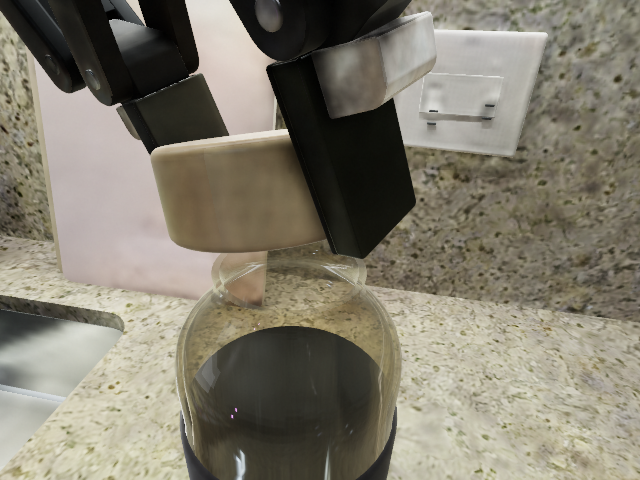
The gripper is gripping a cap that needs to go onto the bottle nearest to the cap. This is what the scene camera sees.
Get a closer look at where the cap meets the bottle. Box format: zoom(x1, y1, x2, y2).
zoom(80, 20, 430, 370)
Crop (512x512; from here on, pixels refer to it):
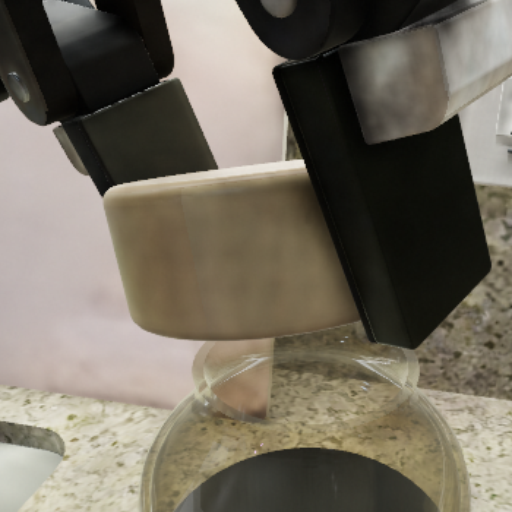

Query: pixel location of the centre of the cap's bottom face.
[286, 295]

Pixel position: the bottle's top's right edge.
[419, 358]

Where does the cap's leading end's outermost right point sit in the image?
[432, 276]

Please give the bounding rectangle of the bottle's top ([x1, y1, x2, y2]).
[191, 307, 421, 432]

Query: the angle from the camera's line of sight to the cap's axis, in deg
76

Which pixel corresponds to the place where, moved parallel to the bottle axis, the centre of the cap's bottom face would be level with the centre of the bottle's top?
[288, 363]

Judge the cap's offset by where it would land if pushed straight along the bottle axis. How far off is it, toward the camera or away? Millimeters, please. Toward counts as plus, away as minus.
+1.2 mm

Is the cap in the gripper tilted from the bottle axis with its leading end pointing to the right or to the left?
Right

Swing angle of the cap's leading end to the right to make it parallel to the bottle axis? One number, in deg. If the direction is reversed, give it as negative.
-7

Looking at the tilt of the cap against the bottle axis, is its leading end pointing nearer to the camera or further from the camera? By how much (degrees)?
12 degrees nearer

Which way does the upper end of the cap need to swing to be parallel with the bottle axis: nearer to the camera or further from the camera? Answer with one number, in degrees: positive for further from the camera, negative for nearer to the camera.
-12
